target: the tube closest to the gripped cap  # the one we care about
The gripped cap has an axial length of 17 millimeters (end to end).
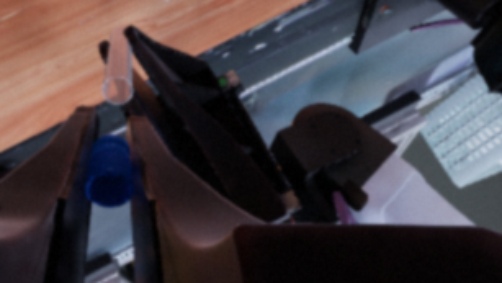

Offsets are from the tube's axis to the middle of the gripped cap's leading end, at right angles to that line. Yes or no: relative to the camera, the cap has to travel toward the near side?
No

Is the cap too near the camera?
Yes

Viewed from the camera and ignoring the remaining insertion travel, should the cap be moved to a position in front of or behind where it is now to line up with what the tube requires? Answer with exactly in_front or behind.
behind

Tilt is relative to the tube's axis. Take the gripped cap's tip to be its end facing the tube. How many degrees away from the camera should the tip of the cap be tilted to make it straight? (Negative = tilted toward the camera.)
10°

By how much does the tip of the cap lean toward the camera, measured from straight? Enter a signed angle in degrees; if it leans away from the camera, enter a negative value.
10°

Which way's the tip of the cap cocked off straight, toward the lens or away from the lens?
Toward
